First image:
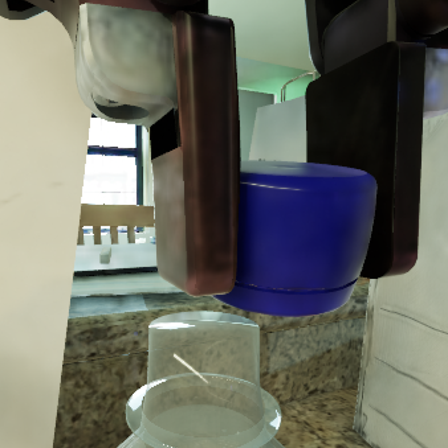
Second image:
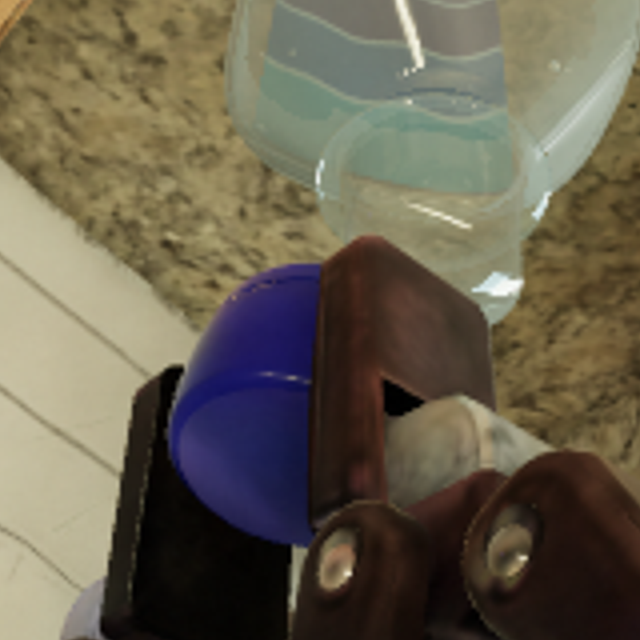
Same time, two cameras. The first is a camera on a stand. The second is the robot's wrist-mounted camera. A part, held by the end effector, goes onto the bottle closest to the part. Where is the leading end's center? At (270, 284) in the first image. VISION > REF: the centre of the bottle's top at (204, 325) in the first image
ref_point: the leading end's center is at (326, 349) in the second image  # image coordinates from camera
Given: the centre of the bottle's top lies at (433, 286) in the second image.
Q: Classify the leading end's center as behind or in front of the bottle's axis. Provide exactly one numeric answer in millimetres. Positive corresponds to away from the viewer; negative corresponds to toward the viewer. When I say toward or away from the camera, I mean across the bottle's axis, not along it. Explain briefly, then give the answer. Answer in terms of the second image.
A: The second image: leading end at (326, 349), bottle at (433, 286)
The first image: leading end at (270, 284), bottle at (204, 325)
Let g be the gap along the axis, d the offset away from the second image's camera, and s the offset to the right in the second image
s ≈ -13.1 mm
In the second image it looks 8.0 mm out along the axis: 0.74 g + 0.68 d + 0.04 s = 8.0
In the first image it looks 8.1 mm out along the axis: 0.96 g + 0.27 d + 0.12 s = 8.1
Solving: g = 9.4 mm, d = 2.3 mm
Answer: 2.3

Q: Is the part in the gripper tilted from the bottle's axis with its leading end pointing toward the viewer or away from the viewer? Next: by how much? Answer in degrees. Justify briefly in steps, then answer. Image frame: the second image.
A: If it were straight, the part would be seen about 51° from end-on
It's seen about 42° from end-on
Its rear end leans 51 - 42 = 9° toward the viewer, so its leading end points away from the viewer
Answer: 9° away

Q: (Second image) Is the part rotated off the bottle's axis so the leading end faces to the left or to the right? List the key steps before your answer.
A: Leading end at (326, 349)
20 mm back along its center line: (292, 461)
If it were straight, that would be at (314, 481)
The difference has a component of 22.0 px to the left
At about 8.93 px/mm, that's 22.0 / 8.93 = 2.5 mm
Its rear end leans asin(2.5 / 20) = 7° that way, so its leading end points to the right
Answer: Right

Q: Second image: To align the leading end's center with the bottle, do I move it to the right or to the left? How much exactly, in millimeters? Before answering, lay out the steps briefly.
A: Leading end at (326, 349), bottle at (433, 286)
Gap along the axis ≈ 9.6 mm
Pushed straight on, it lands at (331, 293)
Its miss has a component of 101.3 px to the left
Scale that way ≈ 7.74 px/mm
Offset = 101.3 / 7.74 = 13.1 mm
Answer: 13.1 mm right
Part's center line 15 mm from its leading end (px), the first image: (280, 206)
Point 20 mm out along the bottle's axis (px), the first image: (205, 228)
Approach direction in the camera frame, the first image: [0.00, 0.98, 0.19]
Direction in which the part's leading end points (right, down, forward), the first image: [-0.03, 0.92, 0.38]
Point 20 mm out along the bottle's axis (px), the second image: (432, 409)
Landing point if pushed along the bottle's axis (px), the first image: (268, 331)

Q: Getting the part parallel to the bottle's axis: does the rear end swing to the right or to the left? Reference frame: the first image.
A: Left
